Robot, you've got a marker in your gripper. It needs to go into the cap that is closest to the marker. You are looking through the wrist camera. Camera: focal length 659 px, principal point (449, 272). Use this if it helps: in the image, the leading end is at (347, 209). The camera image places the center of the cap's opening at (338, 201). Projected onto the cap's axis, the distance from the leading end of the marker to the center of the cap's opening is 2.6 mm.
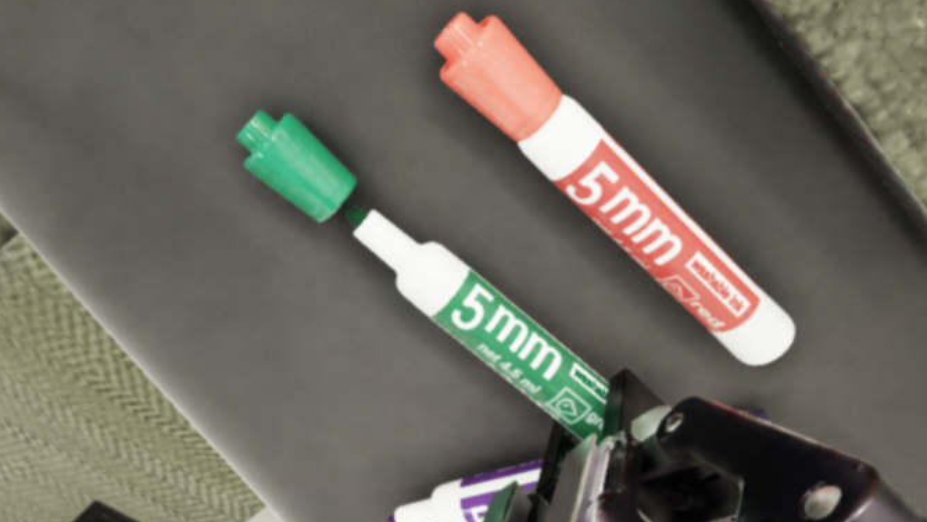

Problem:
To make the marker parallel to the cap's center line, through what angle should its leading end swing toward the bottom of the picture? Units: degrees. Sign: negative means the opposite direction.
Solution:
-1
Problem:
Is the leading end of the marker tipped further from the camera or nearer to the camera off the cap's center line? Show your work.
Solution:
Leading end at (347, 209)
50 mm back along its center line: (488, 324)
If it were straight, that would be at (478, 321)
The difference has a component of 12.1 px nearer to the camera
At about 1.52 px/mm, that's 12.1 / 1.52 = 8.0 mm
Its back end leans asin(8.0 / 50) = 9° that way, so its leading end points further from the camera
=> further
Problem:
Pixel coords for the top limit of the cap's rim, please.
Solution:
(355, 181)
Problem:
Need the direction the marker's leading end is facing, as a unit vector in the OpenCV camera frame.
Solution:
[-0.76, -0.63, -0.19]
